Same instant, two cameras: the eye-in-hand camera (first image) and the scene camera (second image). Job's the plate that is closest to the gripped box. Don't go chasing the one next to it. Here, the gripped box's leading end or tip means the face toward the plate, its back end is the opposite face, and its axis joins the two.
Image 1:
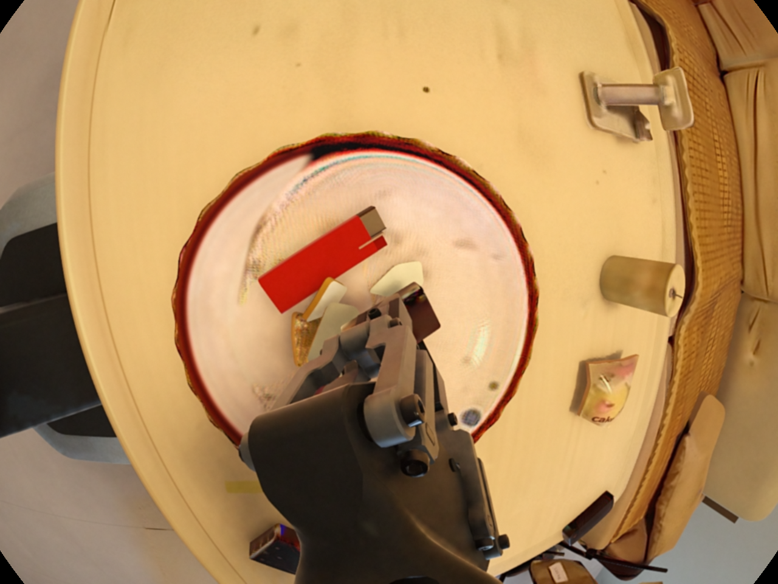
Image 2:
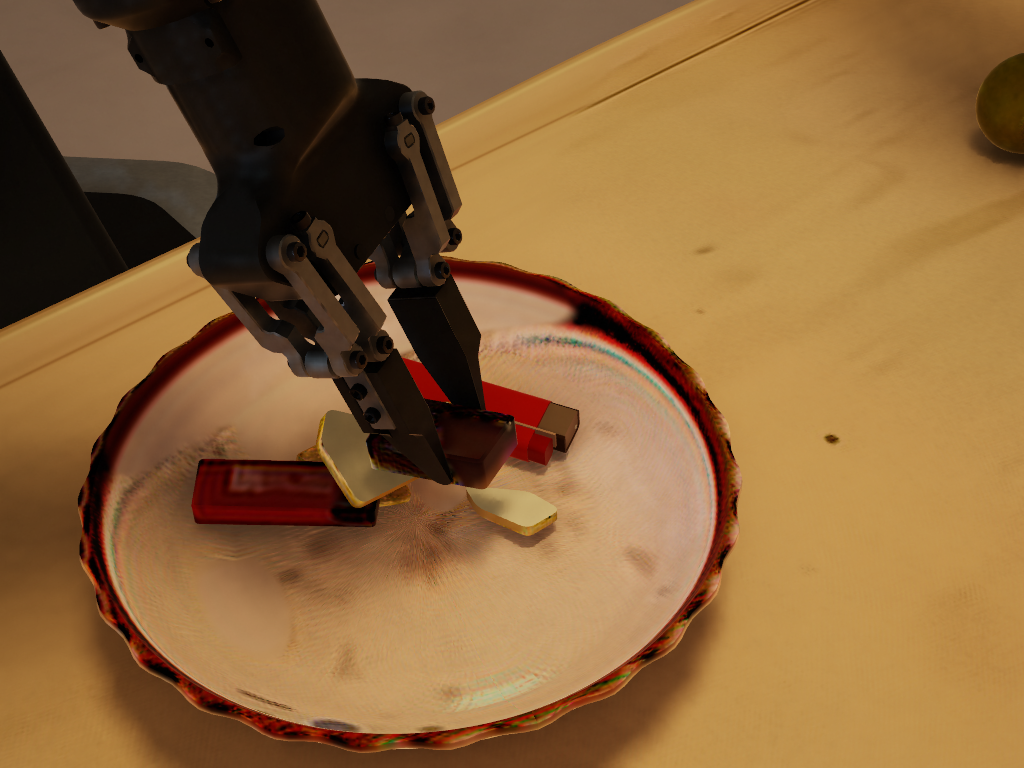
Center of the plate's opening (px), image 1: (379, 337)
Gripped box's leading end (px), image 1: (390, 324)
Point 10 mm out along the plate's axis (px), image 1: (383, 343)
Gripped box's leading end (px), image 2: (441, 454)
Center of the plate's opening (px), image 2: (412, 463)
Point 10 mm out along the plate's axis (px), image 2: (411, 442)
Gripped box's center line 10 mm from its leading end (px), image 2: (437, 432)
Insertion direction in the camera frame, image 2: [0.01, 0.75, 0.66]
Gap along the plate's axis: 3.9 mm
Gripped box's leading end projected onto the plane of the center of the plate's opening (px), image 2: (441, 462)
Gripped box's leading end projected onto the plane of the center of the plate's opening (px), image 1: (388, 322)
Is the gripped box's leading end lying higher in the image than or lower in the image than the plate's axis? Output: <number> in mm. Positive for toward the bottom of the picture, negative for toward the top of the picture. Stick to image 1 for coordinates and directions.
-8.5
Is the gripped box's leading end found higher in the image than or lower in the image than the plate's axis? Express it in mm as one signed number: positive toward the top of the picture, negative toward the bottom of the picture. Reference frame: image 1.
8.5
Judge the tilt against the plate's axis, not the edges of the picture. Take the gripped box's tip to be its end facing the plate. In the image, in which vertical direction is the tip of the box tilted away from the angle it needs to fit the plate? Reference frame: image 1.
Up
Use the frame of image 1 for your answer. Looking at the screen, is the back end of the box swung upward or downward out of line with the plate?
downward
